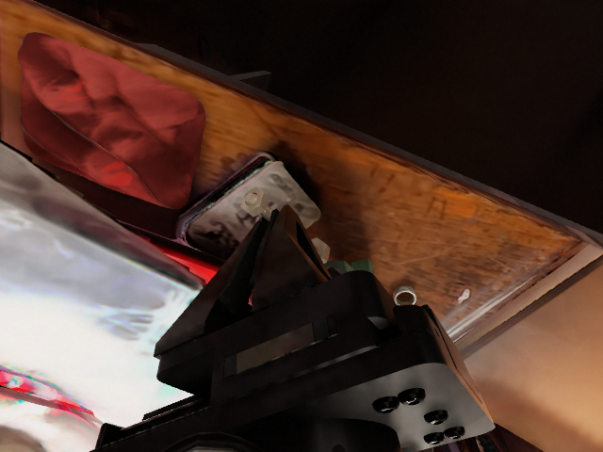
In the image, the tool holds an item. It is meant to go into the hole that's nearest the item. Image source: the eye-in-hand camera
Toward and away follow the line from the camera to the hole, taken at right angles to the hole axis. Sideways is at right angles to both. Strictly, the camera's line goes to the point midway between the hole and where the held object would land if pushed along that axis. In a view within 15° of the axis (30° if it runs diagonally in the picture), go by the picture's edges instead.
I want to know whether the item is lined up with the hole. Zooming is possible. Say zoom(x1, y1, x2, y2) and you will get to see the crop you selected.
zoom(230, 160, 380, 310)
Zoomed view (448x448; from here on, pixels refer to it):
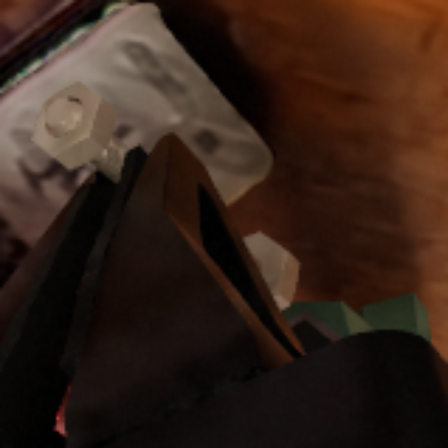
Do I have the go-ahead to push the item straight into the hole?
Not yet. Swing the item's tail end 8 degrees farther from the camera, pivoting on its leading end. Shift the item 8.1 mm down in the image and 0.6 mm farther from the camera. Then slide it straight in.
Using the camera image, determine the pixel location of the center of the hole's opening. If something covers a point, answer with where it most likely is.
[294, 360]
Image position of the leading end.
[263, 283]
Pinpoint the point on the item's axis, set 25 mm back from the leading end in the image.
[198, 229]
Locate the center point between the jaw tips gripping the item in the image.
[146, 176]
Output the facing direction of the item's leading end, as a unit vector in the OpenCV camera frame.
[0.49, 0.44, 0.75]
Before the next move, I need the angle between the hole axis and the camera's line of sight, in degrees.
40
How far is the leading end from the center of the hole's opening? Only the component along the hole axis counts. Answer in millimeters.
21.9 mm
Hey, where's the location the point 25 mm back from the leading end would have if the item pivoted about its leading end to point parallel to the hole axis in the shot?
[187, 221]
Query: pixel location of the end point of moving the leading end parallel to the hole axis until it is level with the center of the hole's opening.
[320, 330]
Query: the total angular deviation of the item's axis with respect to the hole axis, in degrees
8
